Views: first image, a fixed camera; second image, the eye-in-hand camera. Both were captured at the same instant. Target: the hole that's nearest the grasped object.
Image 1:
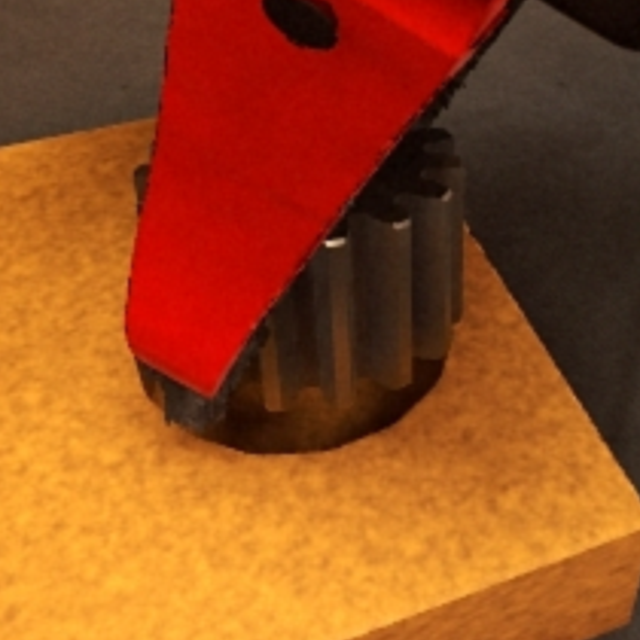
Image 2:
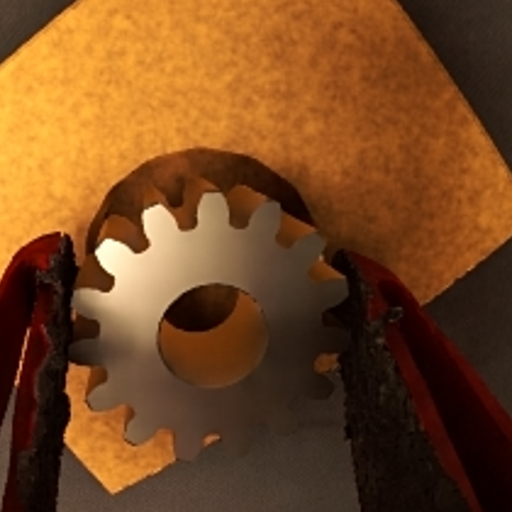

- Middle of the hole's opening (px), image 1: (296,327)
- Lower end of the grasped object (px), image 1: (313,315)
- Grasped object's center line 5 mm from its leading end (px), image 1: (311,286)
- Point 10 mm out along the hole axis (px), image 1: (291,278)
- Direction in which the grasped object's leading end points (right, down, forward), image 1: [-0.03, 0.85, 0.53]
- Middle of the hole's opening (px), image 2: (202,269)
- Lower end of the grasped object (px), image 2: (196,292)
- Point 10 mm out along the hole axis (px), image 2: (199,285)
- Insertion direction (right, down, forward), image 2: [0.15, -0.08, 0.98]
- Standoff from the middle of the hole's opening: 4.3 mm
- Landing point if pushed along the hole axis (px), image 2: (198,284)
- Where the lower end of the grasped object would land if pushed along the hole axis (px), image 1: (314,335)
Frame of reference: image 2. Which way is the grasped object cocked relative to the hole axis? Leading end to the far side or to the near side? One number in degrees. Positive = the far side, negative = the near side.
5
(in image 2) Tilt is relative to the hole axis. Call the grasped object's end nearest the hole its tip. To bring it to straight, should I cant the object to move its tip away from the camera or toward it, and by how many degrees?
Tip toward the camera, 5°
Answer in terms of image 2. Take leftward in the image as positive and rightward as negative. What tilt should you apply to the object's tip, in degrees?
-9°
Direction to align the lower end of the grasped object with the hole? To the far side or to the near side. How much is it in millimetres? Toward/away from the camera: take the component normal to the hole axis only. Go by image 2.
Near side, 3.2 mm
